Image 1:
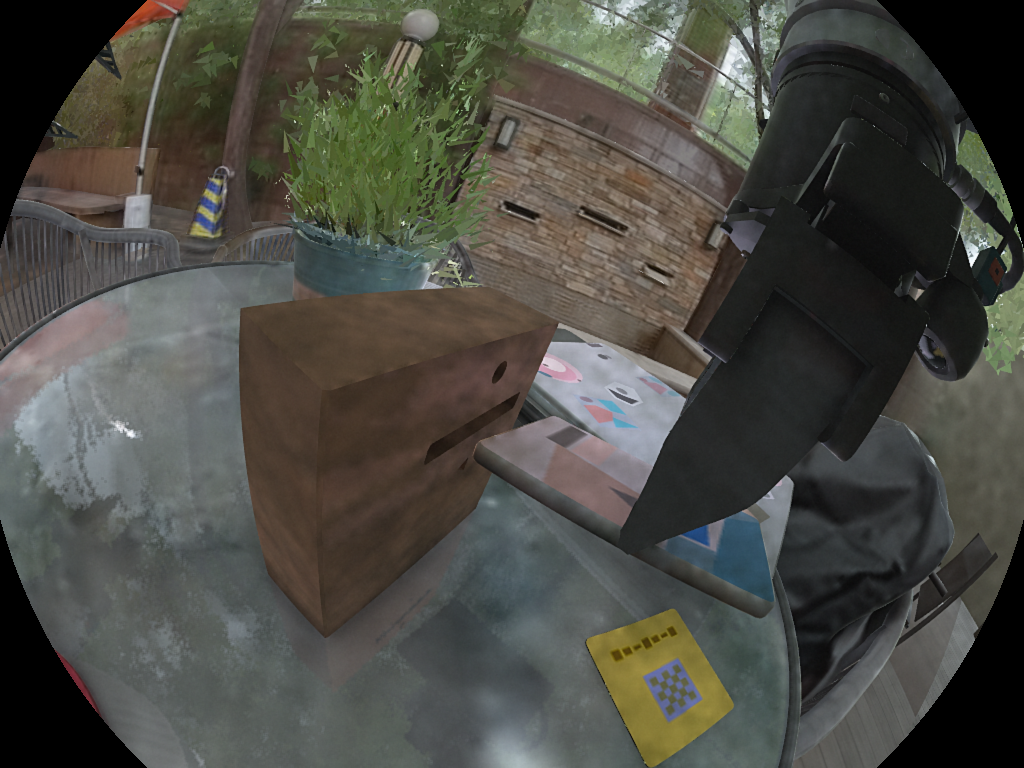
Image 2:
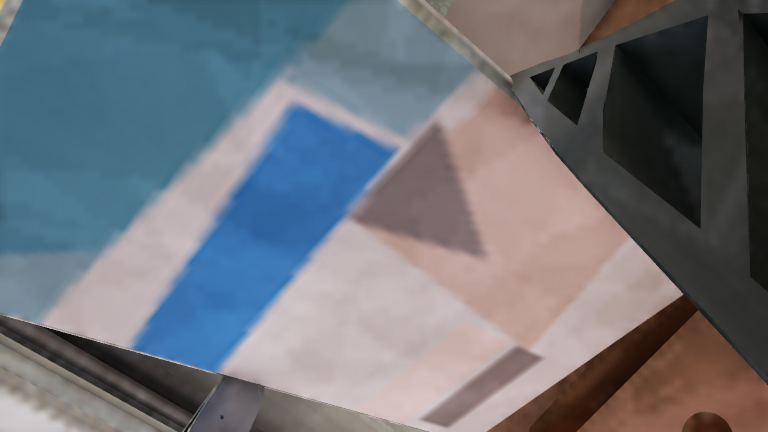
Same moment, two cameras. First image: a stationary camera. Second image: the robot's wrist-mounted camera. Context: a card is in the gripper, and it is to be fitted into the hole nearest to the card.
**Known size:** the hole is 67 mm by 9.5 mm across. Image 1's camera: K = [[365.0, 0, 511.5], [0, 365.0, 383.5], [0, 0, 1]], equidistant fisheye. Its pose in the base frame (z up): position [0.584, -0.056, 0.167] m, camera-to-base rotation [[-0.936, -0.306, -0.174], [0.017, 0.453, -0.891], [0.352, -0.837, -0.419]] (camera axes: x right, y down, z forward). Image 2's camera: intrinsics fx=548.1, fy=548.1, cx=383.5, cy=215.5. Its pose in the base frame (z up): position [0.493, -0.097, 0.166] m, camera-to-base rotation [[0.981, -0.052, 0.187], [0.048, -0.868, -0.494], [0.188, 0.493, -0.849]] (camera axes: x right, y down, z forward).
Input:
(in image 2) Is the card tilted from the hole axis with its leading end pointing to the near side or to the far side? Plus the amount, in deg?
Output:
far side, 9°

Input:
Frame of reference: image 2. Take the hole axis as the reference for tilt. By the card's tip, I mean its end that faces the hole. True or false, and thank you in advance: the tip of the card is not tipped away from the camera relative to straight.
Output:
False

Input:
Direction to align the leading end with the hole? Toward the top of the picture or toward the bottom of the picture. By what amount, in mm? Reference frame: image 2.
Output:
up, 6.2 mm

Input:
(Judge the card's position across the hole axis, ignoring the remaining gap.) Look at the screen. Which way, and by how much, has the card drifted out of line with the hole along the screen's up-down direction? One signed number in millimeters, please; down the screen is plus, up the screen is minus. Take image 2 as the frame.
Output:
+6.2 mm

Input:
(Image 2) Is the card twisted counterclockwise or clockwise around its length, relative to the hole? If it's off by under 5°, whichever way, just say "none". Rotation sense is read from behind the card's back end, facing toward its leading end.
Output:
clockwise
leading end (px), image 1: (517, 432)
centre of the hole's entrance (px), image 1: (479, 422)
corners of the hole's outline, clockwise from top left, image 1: (429, 445), (520, 391), (513, 407), (422, 466)
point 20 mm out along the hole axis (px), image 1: (521, 450)
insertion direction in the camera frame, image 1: [-0.82, -0.49, 0.30]
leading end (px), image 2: (574, 355)
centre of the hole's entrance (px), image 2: (631, 347)
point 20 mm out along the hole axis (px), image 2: (568, 319)
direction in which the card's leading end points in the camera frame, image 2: [0.73, 0.41, 0.54]
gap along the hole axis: 14.2 mm
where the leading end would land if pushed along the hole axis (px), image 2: (619, 374)
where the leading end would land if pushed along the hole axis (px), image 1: (488, 413)
